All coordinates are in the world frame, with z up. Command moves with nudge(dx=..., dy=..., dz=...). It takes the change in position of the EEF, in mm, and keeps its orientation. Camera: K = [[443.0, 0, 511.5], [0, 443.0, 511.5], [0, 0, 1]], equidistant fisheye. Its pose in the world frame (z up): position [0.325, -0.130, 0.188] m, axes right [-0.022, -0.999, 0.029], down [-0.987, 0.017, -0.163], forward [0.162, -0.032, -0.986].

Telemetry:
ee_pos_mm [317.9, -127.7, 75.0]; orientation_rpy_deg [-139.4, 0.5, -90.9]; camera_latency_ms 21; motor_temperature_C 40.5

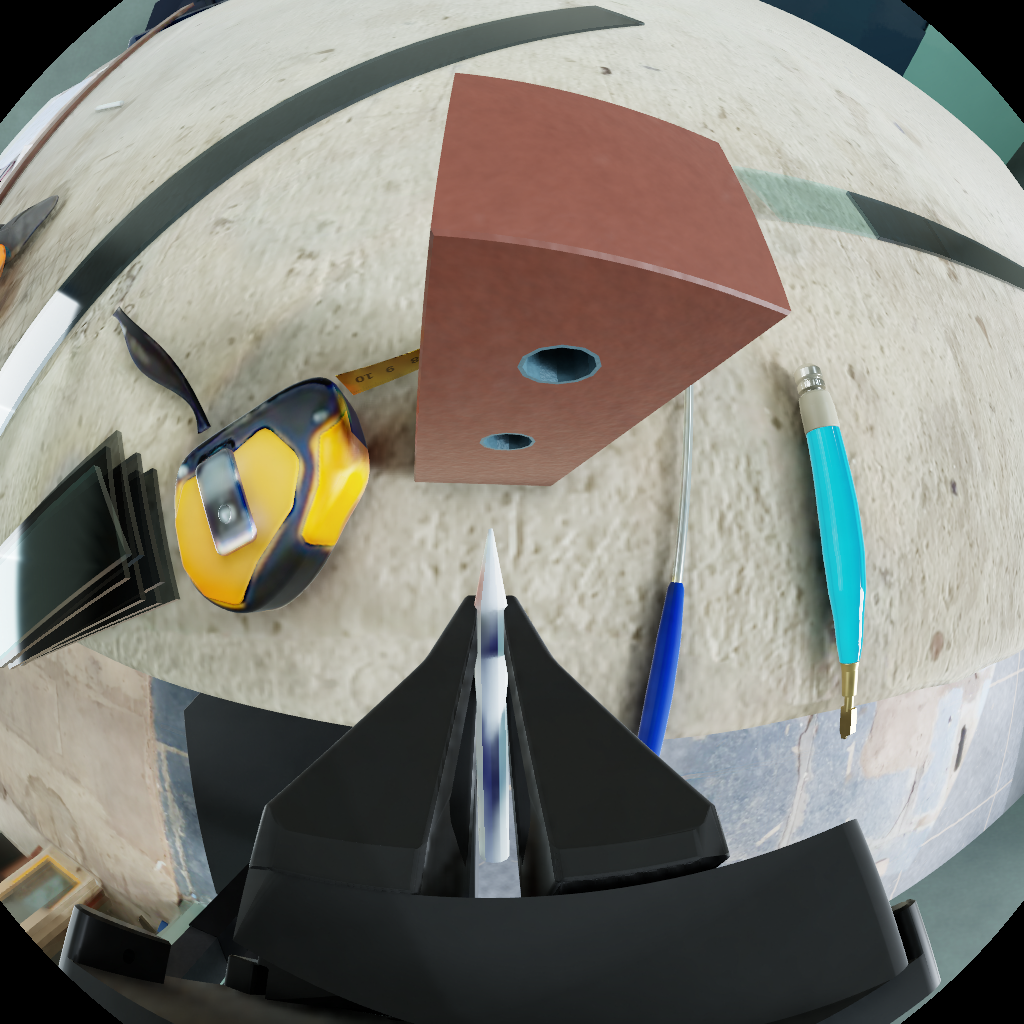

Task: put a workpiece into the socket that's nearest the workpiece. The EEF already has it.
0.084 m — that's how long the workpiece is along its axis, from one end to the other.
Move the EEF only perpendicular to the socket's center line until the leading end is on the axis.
nudge(dx=0.0, dy=-4.4, dz=-7.4)
